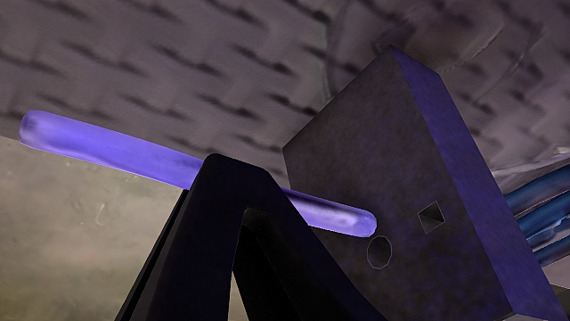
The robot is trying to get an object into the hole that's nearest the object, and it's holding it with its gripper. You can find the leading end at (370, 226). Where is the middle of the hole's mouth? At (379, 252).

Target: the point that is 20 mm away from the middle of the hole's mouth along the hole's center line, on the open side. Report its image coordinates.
(322, 236)
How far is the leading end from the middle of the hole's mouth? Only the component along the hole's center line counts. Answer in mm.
6.1 mm
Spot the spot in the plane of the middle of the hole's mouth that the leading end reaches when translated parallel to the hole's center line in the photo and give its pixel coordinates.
(386, 230)
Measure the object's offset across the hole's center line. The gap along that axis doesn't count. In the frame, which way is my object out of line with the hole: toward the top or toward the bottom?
top
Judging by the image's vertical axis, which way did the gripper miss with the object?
Up
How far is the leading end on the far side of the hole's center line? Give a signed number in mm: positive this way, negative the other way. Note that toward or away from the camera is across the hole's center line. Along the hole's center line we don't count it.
-0.6
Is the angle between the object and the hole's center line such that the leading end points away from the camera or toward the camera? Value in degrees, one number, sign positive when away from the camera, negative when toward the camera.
-4
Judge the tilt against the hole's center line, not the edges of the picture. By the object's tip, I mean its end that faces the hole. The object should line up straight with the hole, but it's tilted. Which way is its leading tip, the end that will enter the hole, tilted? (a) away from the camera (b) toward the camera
b
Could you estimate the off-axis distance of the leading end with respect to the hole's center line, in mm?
5.8
